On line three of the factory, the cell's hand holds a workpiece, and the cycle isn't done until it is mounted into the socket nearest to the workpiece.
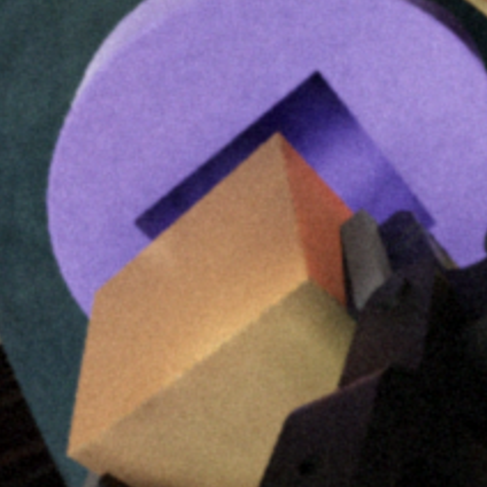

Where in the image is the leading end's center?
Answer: (261, 288)
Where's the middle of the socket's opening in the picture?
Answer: (292, 222)
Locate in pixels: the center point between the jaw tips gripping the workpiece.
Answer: (271, 350)
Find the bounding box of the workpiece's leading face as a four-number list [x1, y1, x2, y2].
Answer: [92, 130, 421, 409]
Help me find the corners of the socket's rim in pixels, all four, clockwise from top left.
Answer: (130, 221), (316, 70), (440, 220), (269, 344)
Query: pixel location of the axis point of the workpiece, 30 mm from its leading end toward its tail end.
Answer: (278, 379)
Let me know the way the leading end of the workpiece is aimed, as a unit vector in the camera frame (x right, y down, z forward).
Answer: [-0.08, -0.34, 0.94]
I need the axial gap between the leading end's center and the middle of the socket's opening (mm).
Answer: 22.8 mm
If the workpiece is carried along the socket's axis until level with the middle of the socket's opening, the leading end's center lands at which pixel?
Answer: (250, 234)
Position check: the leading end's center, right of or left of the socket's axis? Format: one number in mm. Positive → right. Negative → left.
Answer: -10.5
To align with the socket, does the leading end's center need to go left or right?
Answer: Right
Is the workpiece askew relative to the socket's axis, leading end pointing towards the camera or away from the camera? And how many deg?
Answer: Away, 2°
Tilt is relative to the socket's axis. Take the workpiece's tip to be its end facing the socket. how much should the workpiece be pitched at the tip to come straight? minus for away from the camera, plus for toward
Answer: +2°
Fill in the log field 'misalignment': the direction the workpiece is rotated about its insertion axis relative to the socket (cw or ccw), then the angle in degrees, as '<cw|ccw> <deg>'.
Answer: ccw 2
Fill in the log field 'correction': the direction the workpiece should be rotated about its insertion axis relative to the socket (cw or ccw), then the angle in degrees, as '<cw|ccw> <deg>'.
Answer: cw 2
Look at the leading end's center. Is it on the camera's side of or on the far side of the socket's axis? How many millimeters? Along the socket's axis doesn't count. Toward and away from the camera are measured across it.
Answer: Far side, 0.5 mm
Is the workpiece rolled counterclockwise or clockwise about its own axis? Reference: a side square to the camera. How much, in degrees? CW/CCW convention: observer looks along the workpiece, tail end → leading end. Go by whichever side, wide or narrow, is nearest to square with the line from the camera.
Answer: Counterclockwise, 33°
